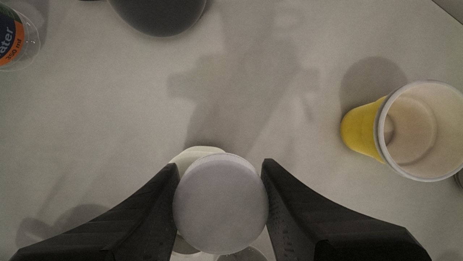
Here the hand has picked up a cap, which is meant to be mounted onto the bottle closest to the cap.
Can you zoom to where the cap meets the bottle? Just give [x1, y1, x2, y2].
[80, 1, 340, 261]
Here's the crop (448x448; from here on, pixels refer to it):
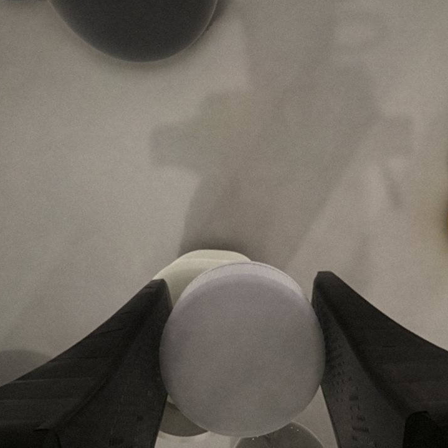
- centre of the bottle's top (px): (185, 382)
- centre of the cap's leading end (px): (243, 333)
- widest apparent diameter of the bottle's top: 124 px
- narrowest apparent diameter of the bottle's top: 120 px
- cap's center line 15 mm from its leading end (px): (243, 354)
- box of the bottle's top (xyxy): [124, 321, 246, 443]
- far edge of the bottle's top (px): (174, 442)
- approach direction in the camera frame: [-0.05, -0.01, 1.00]
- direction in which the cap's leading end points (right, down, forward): [-0.03, -0.07, 1.00]
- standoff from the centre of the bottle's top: 0.0041 m
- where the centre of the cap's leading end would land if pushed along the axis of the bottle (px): (243, 329)
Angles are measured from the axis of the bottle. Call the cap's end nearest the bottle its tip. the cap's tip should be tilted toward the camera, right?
no
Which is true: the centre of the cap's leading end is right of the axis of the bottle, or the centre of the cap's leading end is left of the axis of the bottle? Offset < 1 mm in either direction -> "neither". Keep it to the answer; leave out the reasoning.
right
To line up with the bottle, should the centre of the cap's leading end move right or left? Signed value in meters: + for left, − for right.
+0.0129
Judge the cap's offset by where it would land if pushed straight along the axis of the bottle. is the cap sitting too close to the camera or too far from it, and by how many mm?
too close to the camera, 16.8 mm
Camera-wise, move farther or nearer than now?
Farther
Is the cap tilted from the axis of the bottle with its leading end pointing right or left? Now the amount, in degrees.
0°
